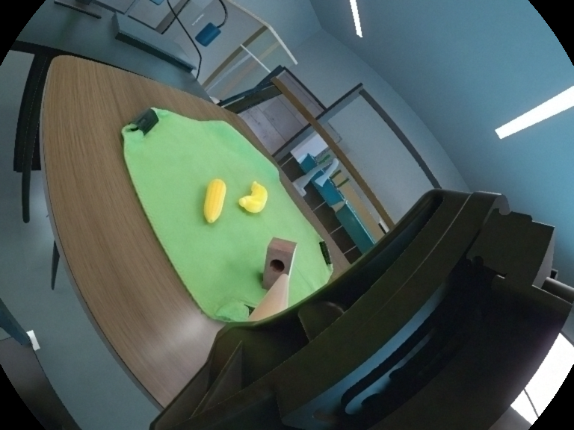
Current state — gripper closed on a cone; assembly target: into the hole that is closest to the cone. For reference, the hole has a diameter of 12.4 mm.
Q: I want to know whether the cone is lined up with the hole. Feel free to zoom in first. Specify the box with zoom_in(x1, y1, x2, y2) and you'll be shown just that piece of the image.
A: zoom_in(230, 210, 360, 340)
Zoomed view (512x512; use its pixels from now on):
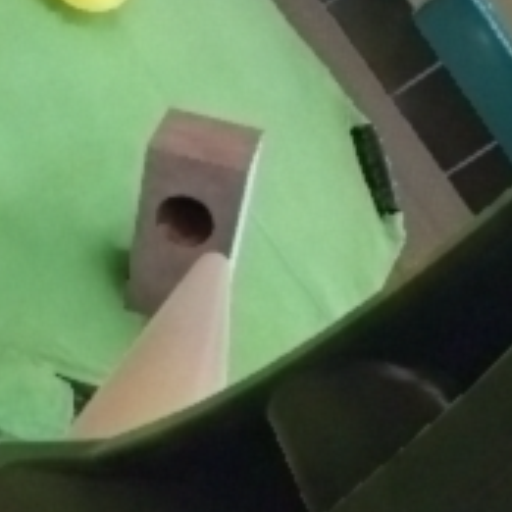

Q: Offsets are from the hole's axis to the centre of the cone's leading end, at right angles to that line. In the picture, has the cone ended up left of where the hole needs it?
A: No

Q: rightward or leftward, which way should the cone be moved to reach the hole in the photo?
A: leftward

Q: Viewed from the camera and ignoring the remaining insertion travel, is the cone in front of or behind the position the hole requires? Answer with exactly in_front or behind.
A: in_front

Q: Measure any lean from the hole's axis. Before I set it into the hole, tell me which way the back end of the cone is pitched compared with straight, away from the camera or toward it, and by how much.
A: Away from the camera by 16°

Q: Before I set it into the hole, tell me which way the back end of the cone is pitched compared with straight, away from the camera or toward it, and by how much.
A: Away from the camera by 16°
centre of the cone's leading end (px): [217, 256]
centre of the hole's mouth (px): [184, 221]
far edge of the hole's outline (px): [175, 244]
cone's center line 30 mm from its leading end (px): [165, 395]
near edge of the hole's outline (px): [193, 197]
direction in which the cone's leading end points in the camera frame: [0.27, -0.55, 0.79]
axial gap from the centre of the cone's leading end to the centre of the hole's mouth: 21 mm
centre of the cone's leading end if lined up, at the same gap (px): [157, 281]
